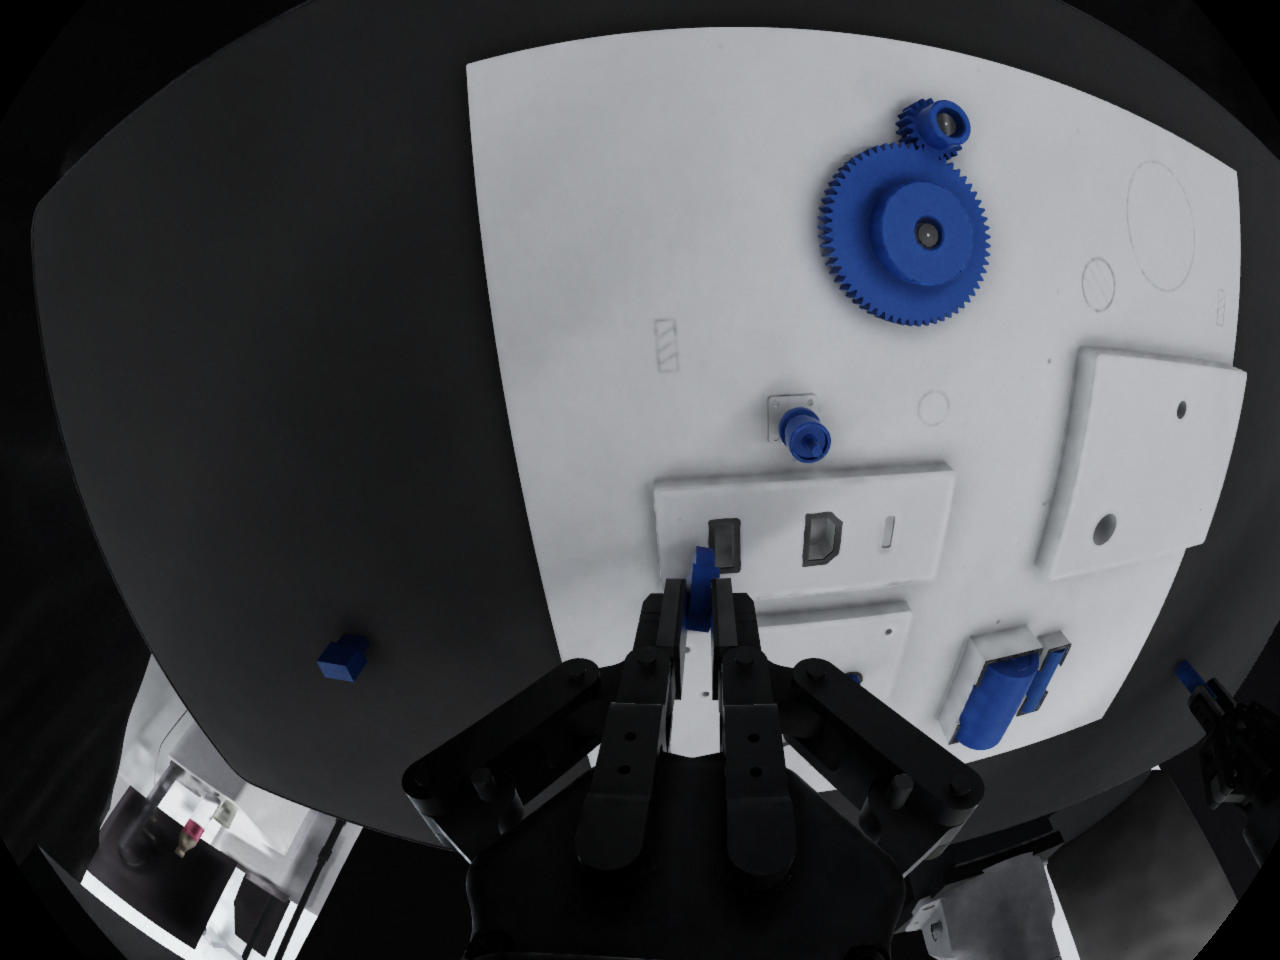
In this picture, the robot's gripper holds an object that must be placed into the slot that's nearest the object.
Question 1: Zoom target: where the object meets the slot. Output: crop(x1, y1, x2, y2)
crop(610, 490, 790, 670)
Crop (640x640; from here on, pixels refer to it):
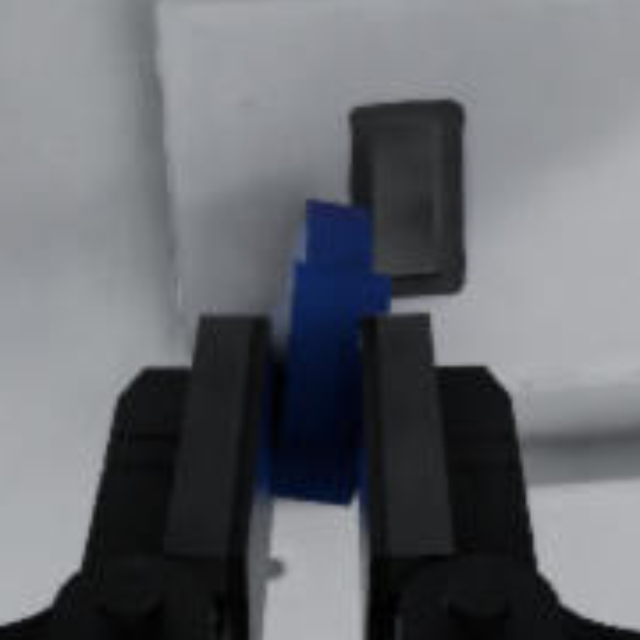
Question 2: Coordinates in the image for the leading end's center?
(319, 263)
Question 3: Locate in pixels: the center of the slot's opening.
(407, 203)
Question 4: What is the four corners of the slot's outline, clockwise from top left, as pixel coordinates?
(369, 123), (443, 119), (443, 278), (373, 282)
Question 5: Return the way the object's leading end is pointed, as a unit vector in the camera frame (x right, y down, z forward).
[0.09, -0.63, 0.77]
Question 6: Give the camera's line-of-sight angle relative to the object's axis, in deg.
48
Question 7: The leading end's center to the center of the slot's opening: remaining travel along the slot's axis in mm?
5.0 mm
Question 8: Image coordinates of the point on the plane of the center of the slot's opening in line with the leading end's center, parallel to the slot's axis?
(317, 237)
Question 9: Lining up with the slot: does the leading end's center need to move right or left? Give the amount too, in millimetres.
9.8 mm right
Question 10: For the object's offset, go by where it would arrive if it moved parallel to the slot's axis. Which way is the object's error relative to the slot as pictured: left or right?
Left
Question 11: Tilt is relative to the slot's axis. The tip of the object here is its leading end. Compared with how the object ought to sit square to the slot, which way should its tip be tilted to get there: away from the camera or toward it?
Away from the camera
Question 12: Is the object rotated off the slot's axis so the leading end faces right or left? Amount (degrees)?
4° right
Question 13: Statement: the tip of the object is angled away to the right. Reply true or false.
true
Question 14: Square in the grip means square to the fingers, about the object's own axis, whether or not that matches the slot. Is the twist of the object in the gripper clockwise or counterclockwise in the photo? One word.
clockwise
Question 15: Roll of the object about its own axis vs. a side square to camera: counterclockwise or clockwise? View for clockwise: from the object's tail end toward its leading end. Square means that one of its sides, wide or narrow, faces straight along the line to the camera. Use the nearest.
Clockwise
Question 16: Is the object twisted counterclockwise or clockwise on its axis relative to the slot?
Clockwise
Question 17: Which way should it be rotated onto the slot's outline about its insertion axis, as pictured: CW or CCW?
CCW
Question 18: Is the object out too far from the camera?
Yes
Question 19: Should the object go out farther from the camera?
No
